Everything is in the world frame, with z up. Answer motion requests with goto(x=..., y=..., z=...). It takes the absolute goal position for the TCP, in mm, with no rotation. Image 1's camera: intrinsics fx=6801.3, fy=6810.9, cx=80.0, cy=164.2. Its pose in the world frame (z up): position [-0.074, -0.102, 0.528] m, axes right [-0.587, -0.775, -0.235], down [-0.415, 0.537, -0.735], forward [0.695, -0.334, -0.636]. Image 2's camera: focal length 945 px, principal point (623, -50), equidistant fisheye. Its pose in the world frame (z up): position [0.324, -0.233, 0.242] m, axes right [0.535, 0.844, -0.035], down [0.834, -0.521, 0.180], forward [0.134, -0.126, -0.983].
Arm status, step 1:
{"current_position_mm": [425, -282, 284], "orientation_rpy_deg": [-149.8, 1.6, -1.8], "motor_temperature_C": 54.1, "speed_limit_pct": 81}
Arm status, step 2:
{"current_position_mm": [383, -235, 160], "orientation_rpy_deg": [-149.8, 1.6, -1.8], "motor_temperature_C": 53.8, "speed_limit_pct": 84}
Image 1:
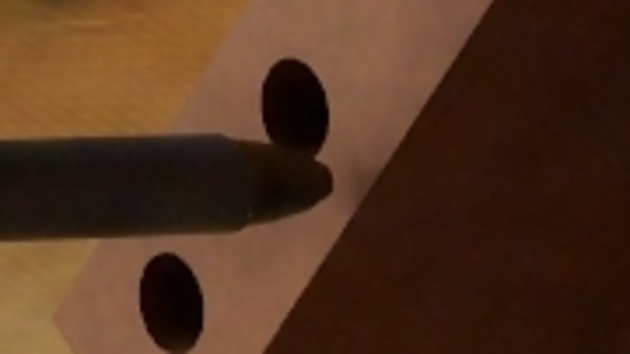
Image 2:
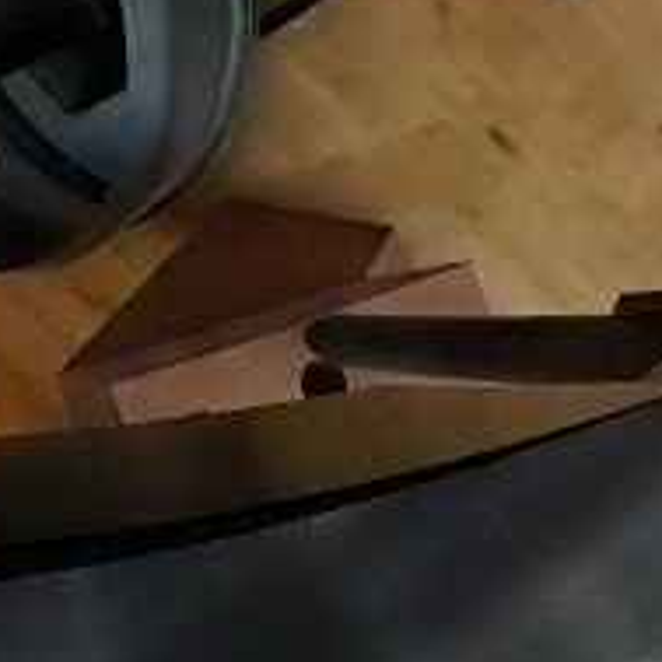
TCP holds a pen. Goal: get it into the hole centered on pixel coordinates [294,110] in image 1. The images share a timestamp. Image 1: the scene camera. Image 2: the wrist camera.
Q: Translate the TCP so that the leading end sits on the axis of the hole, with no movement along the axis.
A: goto(x=393, y=-237, z=163)
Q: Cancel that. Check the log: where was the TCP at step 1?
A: [425, -282, 284]
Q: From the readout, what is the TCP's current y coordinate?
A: -235 mm
